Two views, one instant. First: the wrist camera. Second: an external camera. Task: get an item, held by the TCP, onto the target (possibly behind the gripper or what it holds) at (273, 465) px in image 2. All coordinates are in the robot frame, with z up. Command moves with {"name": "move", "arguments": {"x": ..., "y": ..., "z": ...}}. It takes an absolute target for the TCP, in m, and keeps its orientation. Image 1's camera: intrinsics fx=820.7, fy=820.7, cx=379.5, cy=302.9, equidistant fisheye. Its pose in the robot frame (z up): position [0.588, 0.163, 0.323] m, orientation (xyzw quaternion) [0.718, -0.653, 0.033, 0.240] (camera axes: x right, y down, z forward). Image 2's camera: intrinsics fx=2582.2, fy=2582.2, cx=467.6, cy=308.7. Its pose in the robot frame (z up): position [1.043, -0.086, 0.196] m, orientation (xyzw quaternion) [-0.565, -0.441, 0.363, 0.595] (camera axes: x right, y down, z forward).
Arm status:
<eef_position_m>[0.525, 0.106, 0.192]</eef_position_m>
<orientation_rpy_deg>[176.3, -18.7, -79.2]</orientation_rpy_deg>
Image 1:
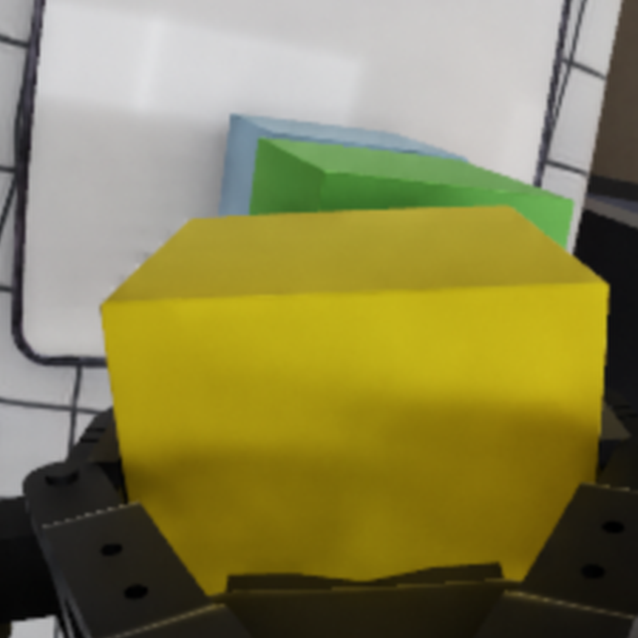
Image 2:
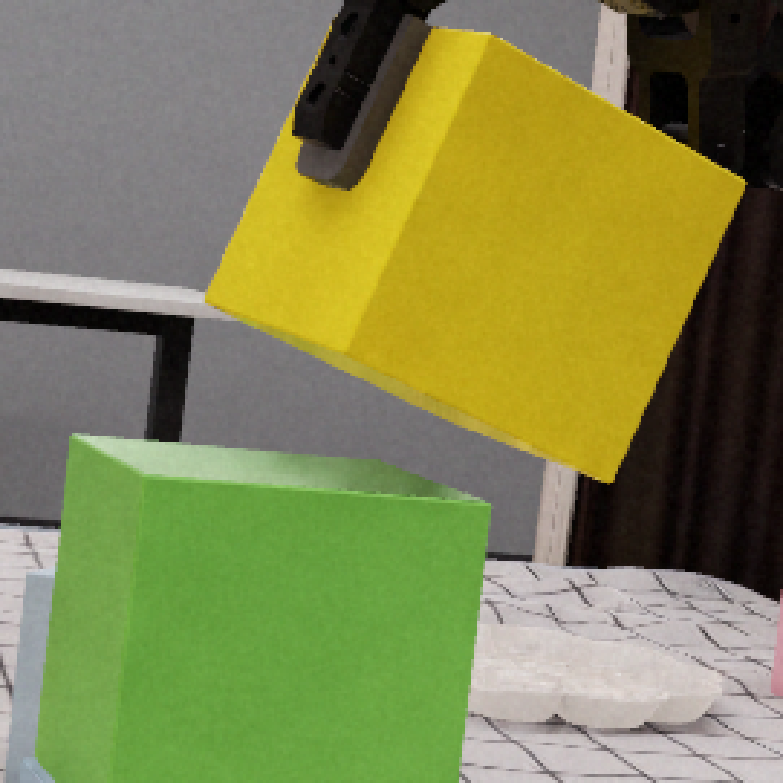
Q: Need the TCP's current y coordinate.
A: 0.106
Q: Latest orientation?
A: [176.3, -18.7, -79.2]
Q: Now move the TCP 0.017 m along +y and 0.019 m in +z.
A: {"name": "move", "arguments": {"x": 0.525, "y": 0.123, "z": 0.211}}
